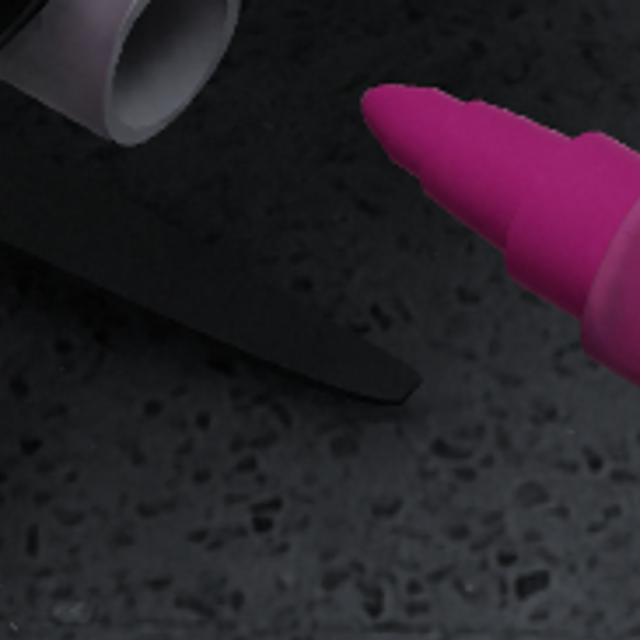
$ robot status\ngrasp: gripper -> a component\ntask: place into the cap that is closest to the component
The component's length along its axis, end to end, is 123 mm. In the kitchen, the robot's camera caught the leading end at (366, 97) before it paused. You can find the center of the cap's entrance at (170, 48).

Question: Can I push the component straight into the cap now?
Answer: Not yet. Move the component 3.7 mm down in the image and 3.7 mm away from the camera. Then slide it straight in.
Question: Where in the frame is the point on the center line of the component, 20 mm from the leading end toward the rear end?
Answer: (591, 226)
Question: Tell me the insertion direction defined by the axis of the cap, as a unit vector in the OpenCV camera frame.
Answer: [-0.70, -0.51, 0.51]
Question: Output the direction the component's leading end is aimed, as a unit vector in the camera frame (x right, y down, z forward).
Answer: [-0.70, -0.52, 0.50]
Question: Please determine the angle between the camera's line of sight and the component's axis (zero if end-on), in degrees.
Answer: 62°
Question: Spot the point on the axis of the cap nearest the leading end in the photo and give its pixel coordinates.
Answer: (361, 156)
